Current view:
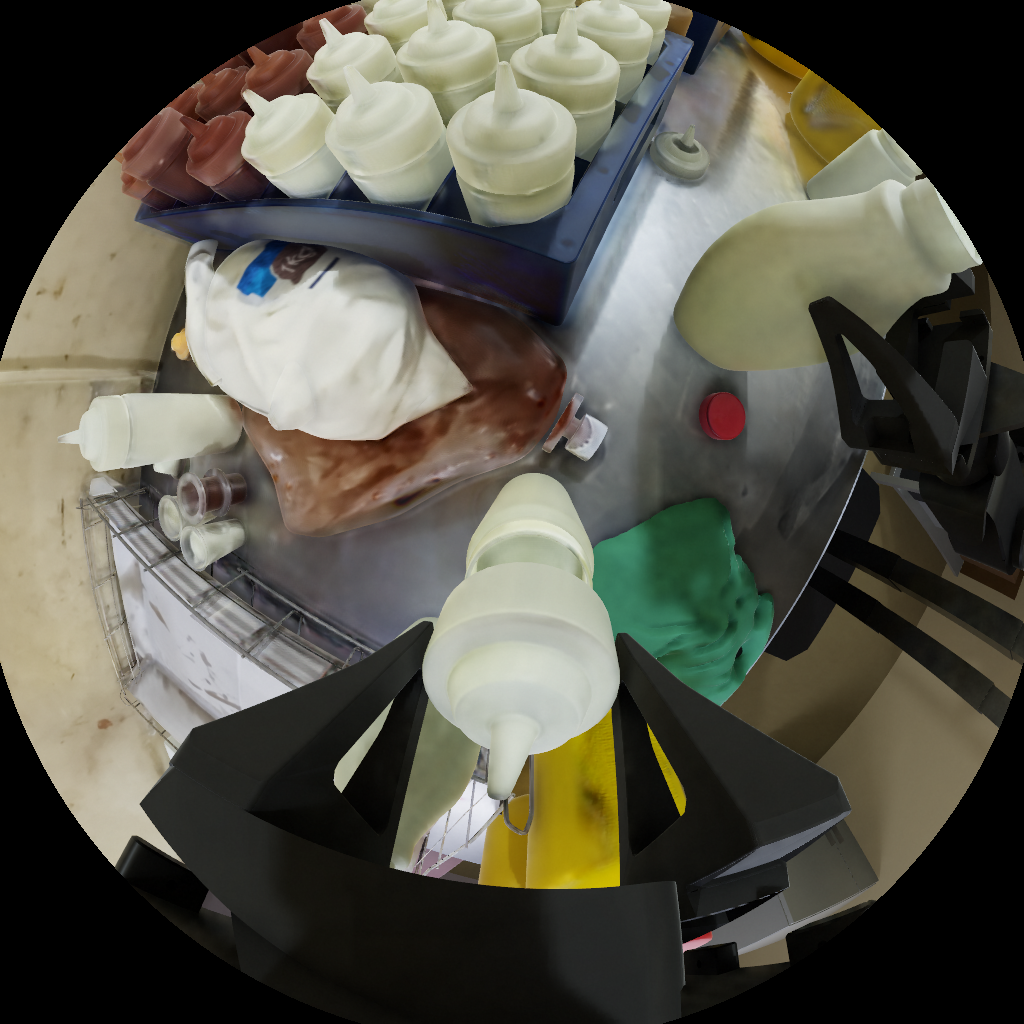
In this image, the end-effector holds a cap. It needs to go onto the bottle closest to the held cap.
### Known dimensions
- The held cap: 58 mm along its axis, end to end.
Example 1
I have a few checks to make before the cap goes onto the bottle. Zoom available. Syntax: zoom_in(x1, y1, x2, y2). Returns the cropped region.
zoom_in(370, 430, 760, 820)
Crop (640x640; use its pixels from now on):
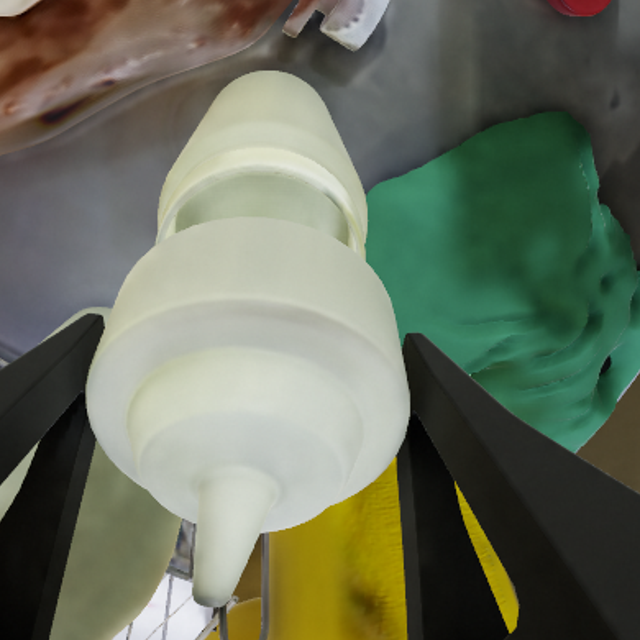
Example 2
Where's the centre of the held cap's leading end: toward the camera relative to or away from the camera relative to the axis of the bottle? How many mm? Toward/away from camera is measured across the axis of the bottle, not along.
3 mm away
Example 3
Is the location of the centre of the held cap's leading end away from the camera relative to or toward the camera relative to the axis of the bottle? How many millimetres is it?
3 mm away
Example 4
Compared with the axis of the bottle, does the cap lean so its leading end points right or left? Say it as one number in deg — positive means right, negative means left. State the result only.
0
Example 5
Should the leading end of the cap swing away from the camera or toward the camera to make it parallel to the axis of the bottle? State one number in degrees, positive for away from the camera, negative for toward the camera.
7
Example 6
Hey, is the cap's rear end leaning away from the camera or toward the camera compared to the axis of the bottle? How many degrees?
7 degrees away
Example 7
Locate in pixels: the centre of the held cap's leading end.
(253, 341)
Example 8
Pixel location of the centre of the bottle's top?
(259, 267)
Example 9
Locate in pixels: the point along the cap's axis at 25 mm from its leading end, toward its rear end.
(244, 436)
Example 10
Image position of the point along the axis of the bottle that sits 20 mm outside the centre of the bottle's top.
(256, 308)
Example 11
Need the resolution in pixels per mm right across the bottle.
4.3
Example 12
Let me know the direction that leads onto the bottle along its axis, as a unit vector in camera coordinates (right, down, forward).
[0.07, -0.21, 0.97]
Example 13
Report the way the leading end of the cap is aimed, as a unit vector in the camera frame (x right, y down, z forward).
[0.08, -0.33, 0.94]
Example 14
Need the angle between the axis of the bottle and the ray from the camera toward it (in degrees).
25
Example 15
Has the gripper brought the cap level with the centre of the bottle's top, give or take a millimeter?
No
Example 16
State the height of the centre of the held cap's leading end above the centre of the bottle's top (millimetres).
28
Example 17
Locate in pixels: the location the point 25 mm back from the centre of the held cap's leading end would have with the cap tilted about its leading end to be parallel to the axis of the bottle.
(246, 423)
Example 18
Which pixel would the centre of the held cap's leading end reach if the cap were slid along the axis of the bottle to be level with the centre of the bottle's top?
(258, 278)
